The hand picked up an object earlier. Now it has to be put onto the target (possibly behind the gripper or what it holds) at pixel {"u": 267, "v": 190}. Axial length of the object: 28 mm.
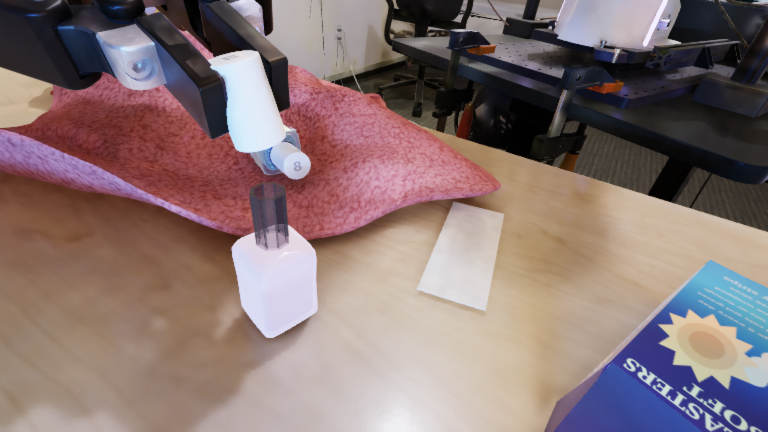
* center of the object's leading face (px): (261, 140)
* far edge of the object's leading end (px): (260, 131)
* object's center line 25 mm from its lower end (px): (233, 66)
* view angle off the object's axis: 69°
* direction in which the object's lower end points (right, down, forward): [0.14, 0.79, 0.60]
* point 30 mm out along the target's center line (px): (259, 111)
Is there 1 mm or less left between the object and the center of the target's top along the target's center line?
no
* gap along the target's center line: 19 mm
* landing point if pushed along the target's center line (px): (266, 187)
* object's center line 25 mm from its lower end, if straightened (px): (252, 64)
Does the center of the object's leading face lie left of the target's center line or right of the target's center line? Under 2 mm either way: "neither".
neither
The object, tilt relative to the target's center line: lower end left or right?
right
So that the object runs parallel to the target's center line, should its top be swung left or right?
right
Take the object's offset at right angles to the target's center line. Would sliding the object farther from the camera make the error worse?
Yes
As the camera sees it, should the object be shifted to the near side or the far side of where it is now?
the near side
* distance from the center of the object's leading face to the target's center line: 3 mm
